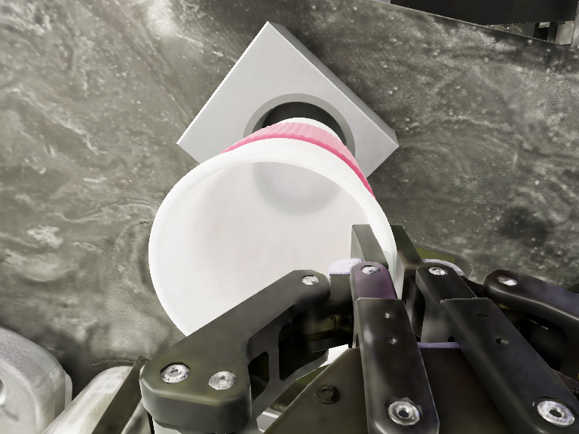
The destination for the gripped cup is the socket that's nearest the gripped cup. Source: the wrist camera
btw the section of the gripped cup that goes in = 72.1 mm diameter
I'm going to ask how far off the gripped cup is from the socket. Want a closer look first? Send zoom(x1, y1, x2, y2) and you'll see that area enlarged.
zoom(170, 50, 470, 350)
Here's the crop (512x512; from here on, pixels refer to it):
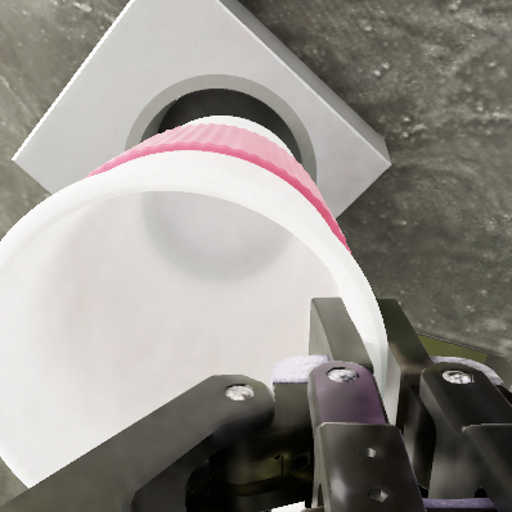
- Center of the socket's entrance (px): (217, 175)
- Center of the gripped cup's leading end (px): (222, 198)
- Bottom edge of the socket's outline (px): (217, 255)
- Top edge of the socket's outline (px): (218, 88)
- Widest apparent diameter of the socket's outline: 170 px
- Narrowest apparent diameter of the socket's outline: 164 px
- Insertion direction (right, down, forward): [0.17, -0.37, 0.91]
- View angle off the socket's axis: 16°
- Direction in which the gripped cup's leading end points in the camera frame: [0.09, -0.35, 0.93]
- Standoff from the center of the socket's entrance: 1.2 cm
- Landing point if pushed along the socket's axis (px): (226, 191)
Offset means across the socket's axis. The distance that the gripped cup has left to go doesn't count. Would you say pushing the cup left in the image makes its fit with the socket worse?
No
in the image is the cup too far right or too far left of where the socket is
too far right
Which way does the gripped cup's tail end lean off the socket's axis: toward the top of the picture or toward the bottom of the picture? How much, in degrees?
Up, 1°
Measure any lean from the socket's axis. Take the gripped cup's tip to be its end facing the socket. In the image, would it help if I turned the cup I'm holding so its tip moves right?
Yes
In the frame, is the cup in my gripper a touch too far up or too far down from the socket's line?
down
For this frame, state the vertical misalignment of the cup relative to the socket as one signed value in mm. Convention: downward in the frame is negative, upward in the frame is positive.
-7 mm
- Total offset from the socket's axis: 0.8 cm
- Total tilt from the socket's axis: 5°
